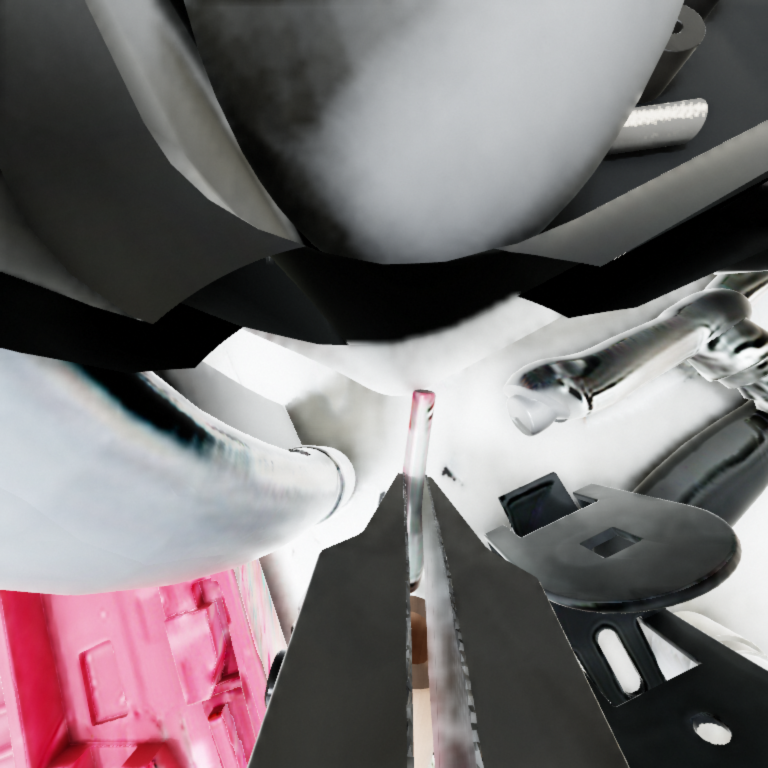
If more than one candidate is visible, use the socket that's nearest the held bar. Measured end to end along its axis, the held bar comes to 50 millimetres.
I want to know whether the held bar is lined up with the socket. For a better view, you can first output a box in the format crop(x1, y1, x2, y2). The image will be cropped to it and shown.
crop(250, 460, 550, 760)
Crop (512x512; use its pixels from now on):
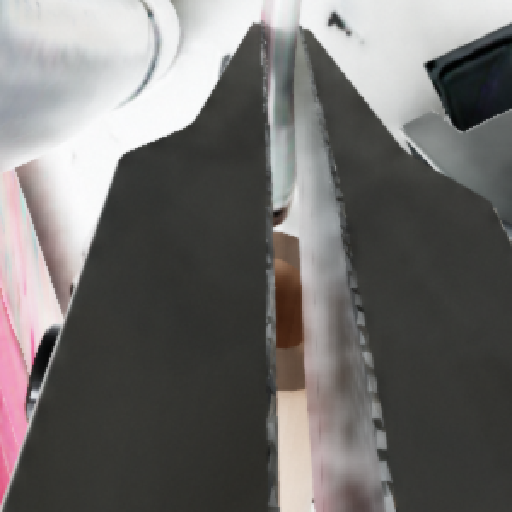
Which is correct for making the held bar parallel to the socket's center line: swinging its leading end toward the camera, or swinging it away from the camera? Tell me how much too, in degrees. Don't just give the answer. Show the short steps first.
If it were straight, the held bar would be seen about 40° from end-on
It's seen about 50° from end-on
Its rear end leans 50 - 40 = 10° away from the camera, so its leading end points toward the camera
Answer: Away, 10°
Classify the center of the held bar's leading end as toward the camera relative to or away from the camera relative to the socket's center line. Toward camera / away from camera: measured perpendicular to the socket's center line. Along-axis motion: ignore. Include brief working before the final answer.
Leading end at (259, 206), socket at (276, 300)
Gap along the axis ≈ 3.7 mm
Pushed straight in, it lands at (257, 224)
Its miss has a component of 67.3 px away from the camera
Scale that way ≈ 6.91 px/mm
Offset = 67.3 / 6.91 = 9.7 mm
Answer: Away
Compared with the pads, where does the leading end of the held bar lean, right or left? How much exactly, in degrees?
Left, 2°
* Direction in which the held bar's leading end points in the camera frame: [-0.11, 0.99, 0.13]
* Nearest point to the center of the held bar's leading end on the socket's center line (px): (279, 280)
